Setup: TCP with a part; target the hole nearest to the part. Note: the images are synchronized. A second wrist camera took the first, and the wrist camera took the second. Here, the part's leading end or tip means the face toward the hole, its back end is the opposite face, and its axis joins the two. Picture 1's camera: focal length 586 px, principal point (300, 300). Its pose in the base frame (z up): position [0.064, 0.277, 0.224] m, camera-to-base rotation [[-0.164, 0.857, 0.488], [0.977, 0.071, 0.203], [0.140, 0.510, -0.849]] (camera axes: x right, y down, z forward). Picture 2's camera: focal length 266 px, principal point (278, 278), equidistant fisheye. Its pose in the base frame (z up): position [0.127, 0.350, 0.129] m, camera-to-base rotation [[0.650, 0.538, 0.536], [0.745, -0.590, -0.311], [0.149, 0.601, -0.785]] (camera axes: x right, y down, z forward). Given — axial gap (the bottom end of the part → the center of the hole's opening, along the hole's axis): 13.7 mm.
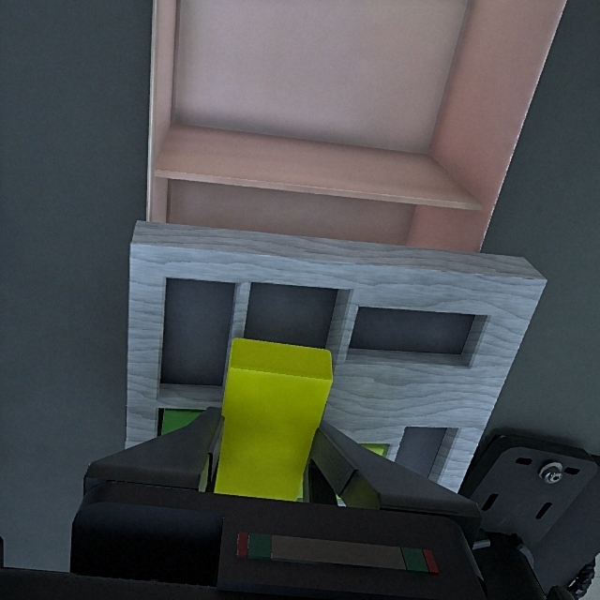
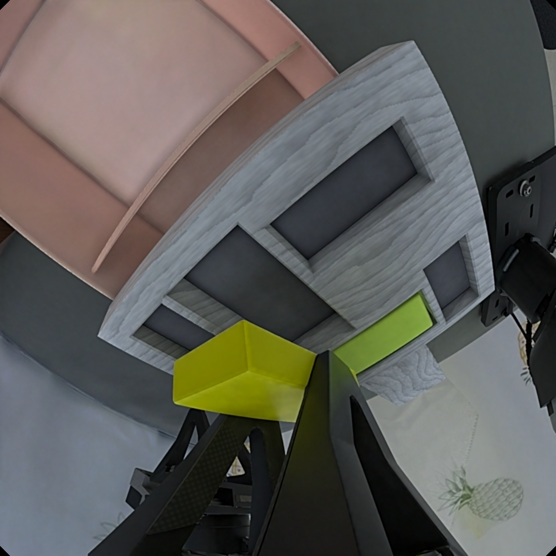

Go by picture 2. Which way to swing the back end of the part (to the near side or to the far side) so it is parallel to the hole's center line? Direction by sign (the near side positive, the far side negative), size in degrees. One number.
10
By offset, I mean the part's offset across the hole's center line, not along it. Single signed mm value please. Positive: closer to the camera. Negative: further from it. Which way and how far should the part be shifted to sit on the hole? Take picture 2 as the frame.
9.7
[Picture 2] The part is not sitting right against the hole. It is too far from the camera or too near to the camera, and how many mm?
Too far from the camera, by 9.7 mm.
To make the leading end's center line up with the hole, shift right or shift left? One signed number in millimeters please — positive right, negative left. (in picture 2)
1.3
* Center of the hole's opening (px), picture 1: (286, 366)
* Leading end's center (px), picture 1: (268, 410)
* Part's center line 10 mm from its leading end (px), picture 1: (266, 435)
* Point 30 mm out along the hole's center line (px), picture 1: (299, 429)
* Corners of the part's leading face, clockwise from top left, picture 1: (232, 335), (331, 348), (296, 470), (214, 462)
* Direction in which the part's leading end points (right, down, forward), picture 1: [0.00, -0.61, 0.79]
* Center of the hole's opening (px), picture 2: (272, 317)
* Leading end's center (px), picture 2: (277, 368)
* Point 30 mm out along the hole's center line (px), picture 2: (288, 400)
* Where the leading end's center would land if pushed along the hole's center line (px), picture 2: (271, 336)
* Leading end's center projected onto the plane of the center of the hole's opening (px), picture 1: (264, 382)
